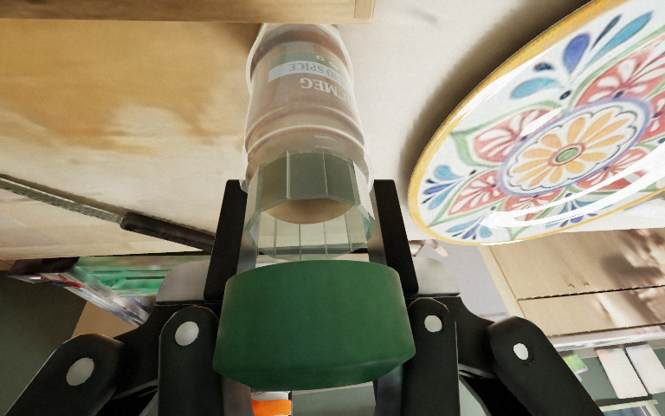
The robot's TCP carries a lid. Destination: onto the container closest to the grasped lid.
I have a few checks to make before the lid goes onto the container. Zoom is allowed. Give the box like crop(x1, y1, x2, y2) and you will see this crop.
crop(80, 76, 420, 416)
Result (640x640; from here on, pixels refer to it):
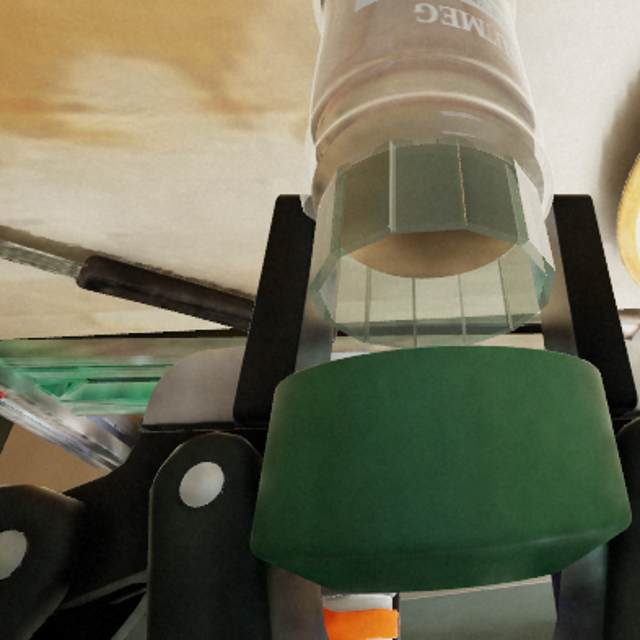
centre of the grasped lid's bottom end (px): (441, 390)
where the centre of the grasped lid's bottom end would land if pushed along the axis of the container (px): (436, 297)
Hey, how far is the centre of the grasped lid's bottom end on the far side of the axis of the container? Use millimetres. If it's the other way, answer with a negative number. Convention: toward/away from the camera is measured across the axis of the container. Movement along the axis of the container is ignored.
0
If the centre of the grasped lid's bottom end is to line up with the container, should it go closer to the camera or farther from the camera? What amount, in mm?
0 mm
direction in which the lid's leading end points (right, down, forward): [-0.06, -0.88, 0.46]
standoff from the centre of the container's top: 14 mm
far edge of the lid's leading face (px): (443, 416)
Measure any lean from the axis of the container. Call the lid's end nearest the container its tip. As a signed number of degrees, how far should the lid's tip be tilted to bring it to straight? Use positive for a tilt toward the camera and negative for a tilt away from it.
-8.4°
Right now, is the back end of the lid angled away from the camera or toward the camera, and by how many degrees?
Away from the camera, 8.4 degrees
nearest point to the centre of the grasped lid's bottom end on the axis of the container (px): (440, 390)
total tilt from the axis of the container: 8.6 degrees
